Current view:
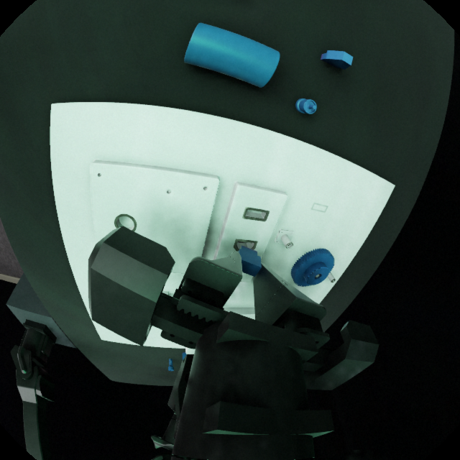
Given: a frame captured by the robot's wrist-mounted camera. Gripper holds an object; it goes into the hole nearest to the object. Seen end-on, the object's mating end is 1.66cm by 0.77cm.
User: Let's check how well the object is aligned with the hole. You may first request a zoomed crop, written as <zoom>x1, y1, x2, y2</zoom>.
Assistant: <zoom>200, 200, 300, 300</zoom>
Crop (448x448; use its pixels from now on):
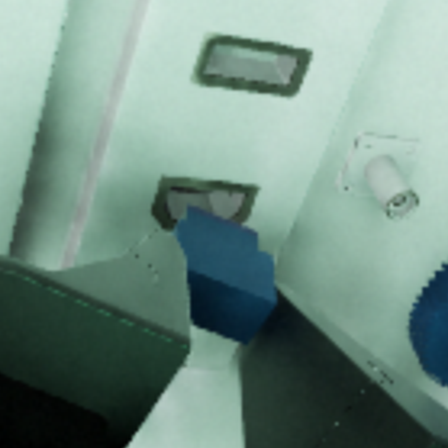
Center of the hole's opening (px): [202, 207]
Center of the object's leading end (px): [215, 231]
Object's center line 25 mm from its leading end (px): [213, 301]
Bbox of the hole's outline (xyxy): [163, 186, 244, 225]
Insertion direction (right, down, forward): [-0.16, -0.57, 0.81]
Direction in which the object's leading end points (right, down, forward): [0.09, -0.44, 0.89]
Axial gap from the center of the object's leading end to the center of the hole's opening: 12.1 mm
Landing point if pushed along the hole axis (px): [203, 196]
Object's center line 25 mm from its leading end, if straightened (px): [244, 314]
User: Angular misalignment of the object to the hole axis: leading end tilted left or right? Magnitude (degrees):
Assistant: Right, 11 deg
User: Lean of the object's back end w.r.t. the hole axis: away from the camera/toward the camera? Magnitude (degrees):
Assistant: Toward, 13 deg
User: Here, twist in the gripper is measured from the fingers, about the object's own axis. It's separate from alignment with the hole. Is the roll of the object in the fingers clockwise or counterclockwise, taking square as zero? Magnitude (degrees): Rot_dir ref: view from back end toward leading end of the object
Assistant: Counterclockwise, 3 deg
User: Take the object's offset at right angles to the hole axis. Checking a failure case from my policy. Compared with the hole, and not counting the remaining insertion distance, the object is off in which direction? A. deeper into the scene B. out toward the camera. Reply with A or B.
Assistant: B
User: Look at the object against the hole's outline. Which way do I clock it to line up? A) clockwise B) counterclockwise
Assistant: B
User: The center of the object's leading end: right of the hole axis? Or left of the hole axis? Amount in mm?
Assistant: Right, 1.0 mm
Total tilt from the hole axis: 17 deg
